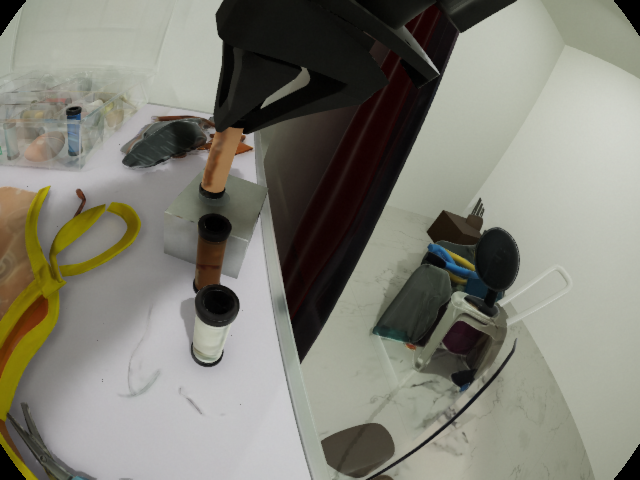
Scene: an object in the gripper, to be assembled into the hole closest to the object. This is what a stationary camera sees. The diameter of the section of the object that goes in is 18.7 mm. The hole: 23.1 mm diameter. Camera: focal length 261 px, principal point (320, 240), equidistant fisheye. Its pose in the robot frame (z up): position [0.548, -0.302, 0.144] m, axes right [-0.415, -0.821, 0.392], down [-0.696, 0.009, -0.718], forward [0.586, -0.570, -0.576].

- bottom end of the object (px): (211, 192)
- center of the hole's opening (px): (214, 196)
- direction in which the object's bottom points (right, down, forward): [-0.40, 0.74, 0.54]
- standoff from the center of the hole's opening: 4.7 mm
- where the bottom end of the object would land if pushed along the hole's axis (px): (210, 197)
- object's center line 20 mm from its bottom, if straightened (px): (216, 166)
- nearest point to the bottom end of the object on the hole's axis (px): (215, 191)

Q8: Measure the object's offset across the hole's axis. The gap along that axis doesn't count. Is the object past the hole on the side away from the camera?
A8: No

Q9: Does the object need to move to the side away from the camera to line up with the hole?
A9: Yes

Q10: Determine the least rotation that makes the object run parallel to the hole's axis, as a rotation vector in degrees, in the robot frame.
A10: [-1, -2, 0]

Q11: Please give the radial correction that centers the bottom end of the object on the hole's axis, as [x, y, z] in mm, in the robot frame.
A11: [1.7, -3.2, 0.0]

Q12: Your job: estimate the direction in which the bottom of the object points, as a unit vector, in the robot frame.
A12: [-0.03, 0.02, -1.00]

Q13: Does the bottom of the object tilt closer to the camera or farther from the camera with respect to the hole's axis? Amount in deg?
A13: 2° closer

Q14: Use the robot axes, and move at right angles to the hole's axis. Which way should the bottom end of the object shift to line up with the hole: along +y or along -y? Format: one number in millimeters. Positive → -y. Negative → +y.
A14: 3.2

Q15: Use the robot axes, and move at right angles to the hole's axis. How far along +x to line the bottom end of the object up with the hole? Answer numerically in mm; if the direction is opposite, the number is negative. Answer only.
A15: 1.7
